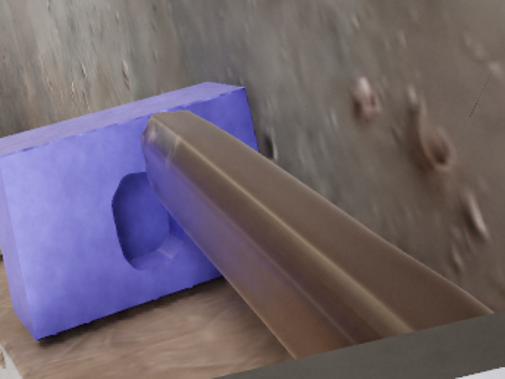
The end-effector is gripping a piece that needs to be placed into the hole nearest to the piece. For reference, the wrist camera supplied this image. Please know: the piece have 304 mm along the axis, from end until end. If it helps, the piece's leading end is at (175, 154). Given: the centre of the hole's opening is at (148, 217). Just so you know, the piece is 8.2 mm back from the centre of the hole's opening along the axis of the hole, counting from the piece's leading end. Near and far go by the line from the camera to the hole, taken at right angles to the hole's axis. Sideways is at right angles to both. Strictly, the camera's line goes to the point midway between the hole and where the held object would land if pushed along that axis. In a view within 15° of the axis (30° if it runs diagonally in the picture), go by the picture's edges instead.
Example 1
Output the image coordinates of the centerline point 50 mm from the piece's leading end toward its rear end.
(208, 183)
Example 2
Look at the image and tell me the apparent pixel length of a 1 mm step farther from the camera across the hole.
2.9
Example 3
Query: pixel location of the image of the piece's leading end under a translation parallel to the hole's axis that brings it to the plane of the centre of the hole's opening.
(167, 151)
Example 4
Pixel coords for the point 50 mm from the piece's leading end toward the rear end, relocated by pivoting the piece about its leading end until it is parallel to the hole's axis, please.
(237, 176)
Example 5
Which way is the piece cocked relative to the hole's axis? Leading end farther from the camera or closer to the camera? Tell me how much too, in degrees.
farther, 7.9°
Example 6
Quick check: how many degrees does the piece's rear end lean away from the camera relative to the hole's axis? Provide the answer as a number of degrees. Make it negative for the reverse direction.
-7.9
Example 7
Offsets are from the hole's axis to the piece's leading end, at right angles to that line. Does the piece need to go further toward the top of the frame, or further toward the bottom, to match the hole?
Further toward the bottom
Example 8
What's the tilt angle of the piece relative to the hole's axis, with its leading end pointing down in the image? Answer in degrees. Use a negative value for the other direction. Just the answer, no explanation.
-5.8
